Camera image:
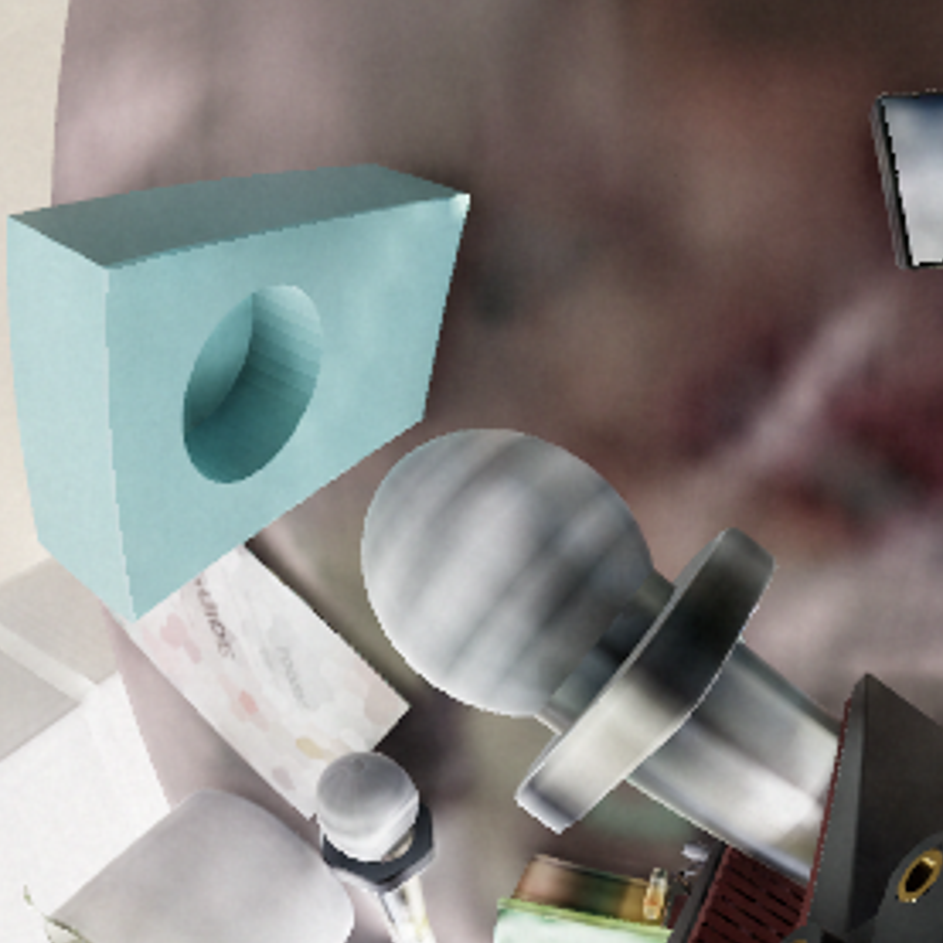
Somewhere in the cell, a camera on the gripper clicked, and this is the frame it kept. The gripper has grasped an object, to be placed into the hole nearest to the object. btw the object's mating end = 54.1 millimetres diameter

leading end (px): (397, 475)
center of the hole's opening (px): (257, 386)
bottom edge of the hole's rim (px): (214, 482)
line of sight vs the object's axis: 71°
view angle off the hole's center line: 54°
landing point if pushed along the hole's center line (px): (214, 380)
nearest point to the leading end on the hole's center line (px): (431, 473)
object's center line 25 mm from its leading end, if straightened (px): (501, 524)
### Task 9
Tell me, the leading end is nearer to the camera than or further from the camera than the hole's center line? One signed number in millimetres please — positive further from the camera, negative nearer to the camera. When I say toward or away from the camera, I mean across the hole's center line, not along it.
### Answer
-18
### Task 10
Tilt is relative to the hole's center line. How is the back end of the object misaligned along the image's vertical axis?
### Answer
Tilted down
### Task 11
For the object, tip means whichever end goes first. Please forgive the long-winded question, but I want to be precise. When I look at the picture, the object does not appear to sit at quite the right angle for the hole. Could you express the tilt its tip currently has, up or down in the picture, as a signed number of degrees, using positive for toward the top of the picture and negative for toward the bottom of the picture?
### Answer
+15°
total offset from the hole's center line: 18 mm
